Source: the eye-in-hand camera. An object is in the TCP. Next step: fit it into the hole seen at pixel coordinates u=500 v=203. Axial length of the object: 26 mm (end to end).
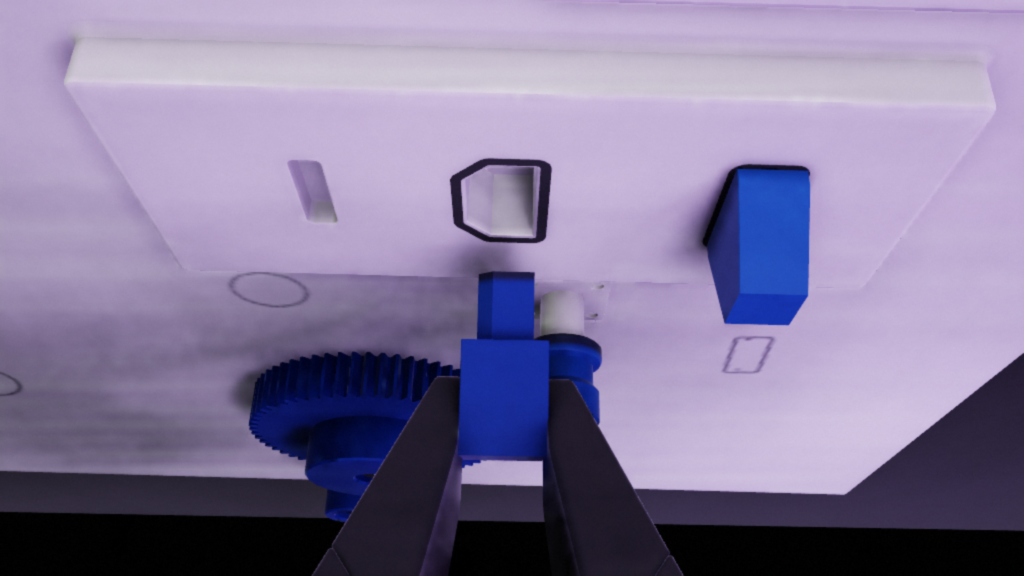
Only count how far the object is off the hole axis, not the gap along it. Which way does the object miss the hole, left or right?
right

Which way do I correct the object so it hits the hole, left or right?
left

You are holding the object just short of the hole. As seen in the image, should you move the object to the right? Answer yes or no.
No

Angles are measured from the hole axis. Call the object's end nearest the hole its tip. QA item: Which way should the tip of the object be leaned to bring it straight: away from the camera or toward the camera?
The tip should be leaned 15° away from the camera.

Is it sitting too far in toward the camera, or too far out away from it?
Too far out away from it

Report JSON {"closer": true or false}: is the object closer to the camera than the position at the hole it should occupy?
{"closer": false}

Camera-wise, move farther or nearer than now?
Nearer
